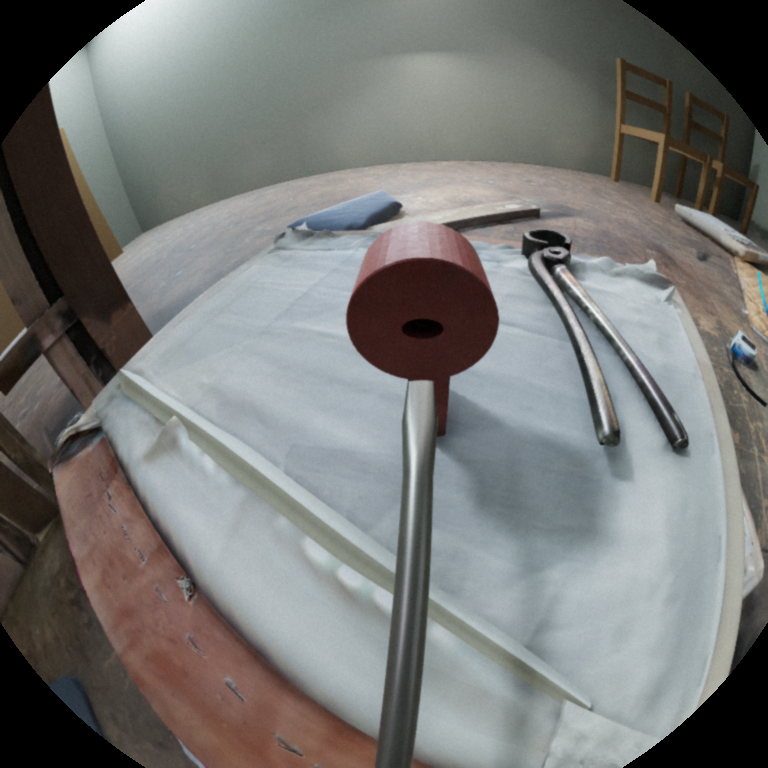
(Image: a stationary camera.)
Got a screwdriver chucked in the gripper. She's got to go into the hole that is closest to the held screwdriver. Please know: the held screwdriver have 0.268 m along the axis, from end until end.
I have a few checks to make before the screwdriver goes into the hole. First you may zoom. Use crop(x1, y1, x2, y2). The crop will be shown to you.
crop(300, 270, 530, 500)
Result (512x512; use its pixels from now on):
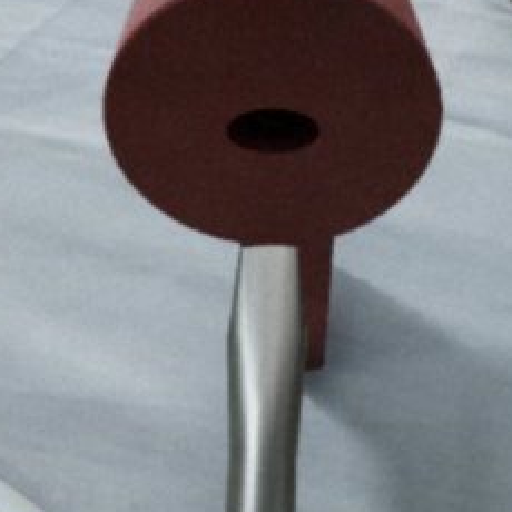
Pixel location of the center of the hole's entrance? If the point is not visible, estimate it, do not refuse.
(272, 131)
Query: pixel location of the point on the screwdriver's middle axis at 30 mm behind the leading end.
(262, 461)
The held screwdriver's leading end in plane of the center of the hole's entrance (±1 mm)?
No
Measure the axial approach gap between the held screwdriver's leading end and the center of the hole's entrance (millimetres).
17.8 mm
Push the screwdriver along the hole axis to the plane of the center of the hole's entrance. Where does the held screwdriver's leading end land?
(269, 161)
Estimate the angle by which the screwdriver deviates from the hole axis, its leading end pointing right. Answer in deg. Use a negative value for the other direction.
0
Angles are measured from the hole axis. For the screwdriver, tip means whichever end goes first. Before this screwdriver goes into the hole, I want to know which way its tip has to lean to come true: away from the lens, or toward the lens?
Away from the lens
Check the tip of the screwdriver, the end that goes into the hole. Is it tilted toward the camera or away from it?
Toward the camera
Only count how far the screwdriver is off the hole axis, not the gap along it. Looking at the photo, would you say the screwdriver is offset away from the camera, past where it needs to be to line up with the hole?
Yes
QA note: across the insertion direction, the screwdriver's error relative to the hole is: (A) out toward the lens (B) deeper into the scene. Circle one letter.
B
